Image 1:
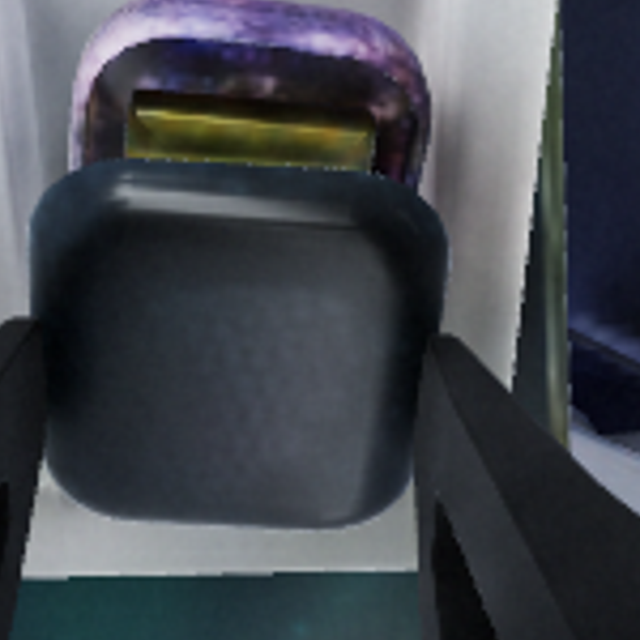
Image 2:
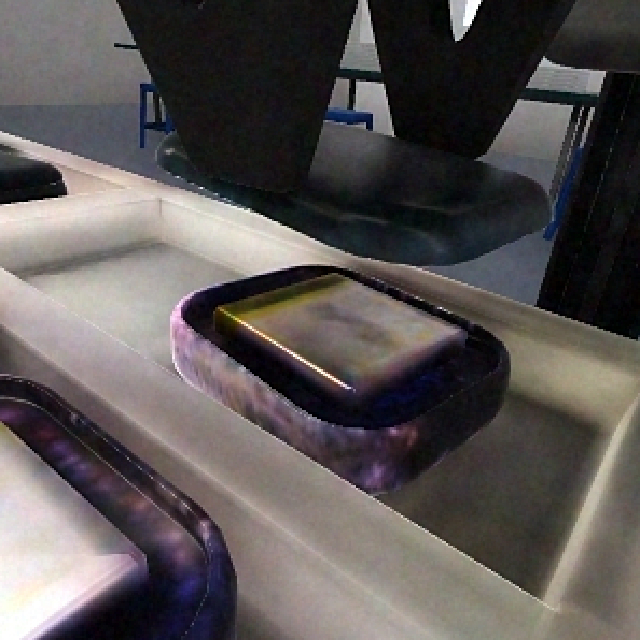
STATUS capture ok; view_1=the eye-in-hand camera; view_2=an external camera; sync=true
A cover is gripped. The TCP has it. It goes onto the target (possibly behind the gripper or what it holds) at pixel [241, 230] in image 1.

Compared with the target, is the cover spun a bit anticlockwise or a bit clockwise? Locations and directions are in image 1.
anticlockwise
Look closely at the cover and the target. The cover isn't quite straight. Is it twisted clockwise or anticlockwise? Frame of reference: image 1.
anticlockwise
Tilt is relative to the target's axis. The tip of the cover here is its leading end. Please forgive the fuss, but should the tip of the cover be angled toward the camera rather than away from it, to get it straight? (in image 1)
No
